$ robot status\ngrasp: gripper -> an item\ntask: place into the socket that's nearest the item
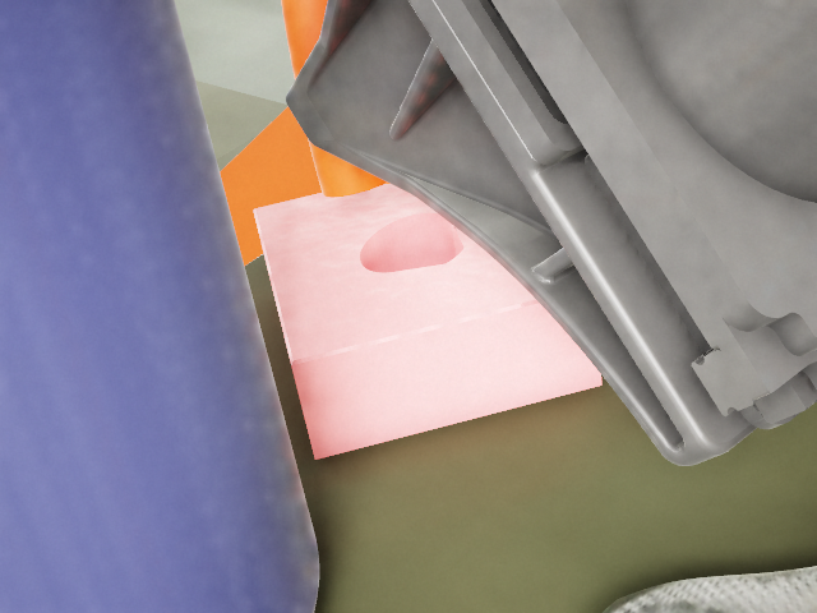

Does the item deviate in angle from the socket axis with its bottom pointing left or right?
right
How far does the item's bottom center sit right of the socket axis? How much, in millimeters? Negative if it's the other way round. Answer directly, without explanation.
-6.4
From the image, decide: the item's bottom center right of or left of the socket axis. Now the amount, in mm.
left, 6.4 mm
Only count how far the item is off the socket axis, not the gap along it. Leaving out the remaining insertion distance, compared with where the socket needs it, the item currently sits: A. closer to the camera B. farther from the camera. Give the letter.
B
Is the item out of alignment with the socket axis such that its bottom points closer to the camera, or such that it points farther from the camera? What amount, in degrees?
closer, 15 deg
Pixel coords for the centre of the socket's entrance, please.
(410, 243)
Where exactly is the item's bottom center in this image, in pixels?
(369, 180)
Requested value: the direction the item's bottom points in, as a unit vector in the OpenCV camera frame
[0.22, 0.92, 0.33]
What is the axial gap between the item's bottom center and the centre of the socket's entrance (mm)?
15.4 mm
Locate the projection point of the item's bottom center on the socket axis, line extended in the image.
(400, 182)
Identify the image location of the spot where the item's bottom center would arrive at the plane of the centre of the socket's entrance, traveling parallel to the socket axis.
(380, 239)
